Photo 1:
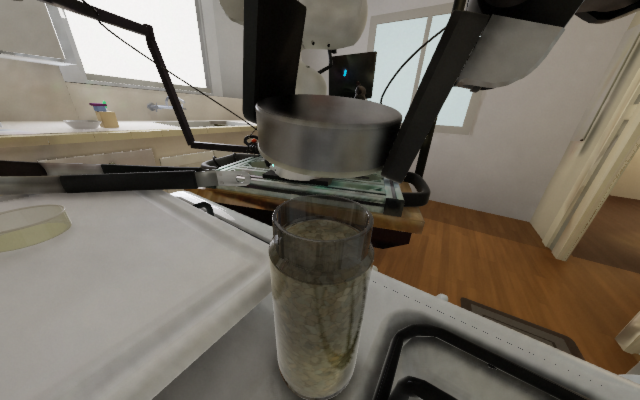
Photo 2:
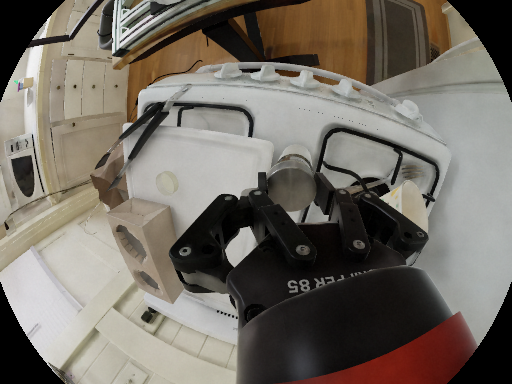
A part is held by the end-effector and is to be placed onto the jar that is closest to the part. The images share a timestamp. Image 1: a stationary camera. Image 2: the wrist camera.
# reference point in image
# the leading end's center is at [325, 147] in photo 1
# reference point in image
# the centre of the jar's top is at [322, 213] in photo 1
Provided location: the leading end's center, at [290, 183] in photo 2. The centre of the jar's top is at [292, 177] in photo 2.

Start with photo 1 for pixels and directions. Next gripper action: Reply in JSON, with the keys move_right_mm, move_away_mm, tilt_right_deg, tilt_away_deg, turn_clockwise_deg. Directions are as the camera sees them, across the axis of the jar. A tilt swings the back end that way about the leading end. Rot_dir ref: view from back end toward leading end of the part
{"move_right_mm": 0.1, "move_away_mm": -2.4, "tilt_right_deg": -2, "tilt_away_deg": 10, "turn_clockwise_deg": 0}
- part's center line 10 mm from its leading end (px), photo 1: [328, 117]
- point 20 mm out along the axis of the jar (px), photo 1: [325, 162]
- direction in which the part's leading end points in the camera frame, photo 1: [-0.07, 0.82, 0.57]
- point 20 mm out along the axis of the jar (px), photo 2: [291, 183]
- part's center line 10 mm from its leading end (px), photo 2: [290, 189]
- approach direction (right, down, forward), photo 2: [0.24, -0.39, 0.89]
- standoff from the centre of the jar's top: 24.5 mm
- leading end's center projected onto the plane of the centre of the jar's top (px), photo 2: [292, 175]
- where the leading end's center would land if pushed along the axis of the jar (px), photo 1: [322, 210]
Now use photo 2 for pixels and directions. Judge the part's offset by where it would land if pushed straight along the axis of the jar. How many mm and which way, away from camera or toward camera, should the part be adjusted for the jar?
2.0 mm away from the camera.
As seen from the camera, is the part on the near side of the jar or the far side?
near
